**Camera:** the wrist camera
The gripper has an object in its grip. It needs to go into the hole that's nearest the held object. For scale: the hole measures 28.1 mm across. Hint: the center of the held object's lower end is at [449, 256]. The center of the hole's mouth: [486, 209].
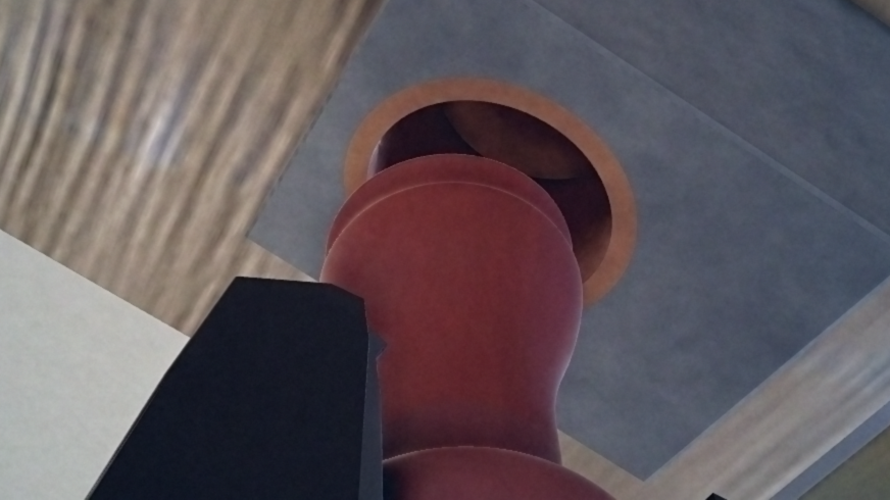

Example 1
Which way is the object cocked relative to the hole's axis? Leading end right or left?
Left
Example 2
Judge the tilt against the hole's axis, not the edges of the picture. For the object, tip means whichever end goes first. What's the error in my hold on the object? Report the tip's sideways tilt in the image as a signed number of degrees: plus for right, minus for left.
-14.7°
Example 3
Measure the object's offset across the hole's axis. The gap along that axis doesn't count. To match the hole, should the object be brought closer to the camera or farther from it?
Farther
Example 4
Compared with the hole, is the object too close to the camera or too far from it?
Too close
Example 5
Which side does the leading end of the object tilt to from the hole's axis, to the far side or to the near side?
Far side
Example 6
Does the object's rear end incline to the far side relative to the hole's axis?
No
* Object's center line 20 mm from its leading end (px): [453, 385]
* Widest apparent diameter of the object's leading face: 246 px
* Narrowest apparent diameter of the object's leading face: 203 px
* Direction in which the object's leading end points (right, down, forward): [-0.04, -0.52, 0.85]
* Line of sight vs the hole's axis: 39.8°
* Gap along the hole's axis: 13 mm
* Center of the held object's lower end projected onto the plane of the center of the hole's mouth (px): [483, 182]
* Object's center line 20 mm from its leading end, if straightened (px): [385, 395]
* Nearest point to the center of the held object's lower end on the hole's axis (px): [453, 284]
